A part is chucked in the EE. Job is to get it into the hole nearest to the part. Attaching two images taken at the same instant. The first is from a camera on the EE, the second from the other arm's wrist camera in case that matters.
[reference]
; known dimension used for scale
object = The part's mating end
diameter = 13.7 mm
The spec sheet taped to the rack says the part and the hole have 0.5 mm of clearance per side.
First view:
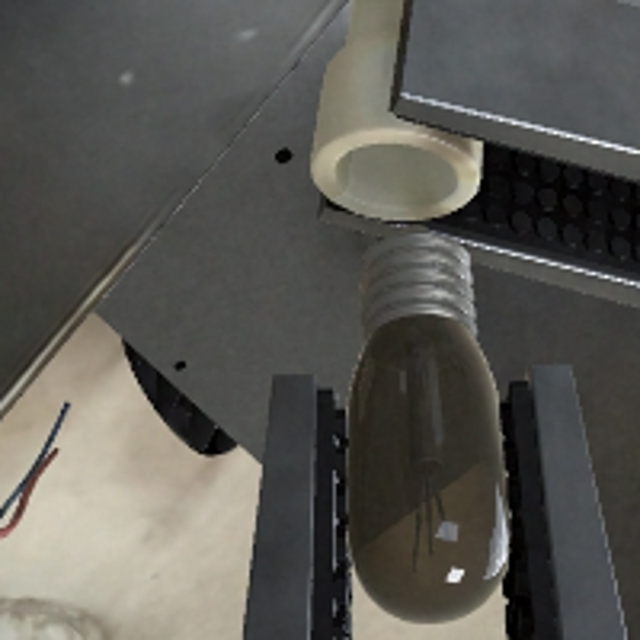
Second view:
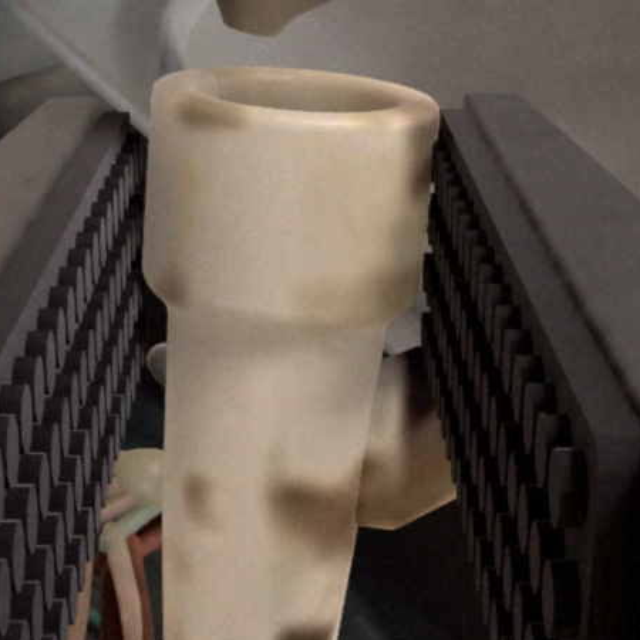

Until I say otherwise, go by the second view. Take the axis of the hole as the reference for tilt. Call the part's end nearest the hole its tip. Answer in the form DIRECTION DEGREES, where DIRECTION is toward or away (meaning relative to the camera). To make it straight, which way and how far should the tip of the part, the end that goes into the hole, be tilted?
toward 4
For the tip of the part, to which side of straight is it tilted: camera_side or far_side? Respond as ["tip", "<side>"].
["tip", "far_side"]
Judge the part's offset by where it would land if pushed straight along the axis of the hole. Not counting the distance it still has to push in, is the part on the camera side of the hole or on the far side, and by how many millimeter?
On the camera side, 4 mm.
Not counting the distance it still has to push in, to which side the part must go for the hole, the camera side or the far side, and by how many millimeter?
To the far side, 4 mm.
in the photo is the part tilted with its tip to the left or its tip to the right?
left
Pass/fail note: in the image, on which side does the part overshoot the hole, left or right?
Left
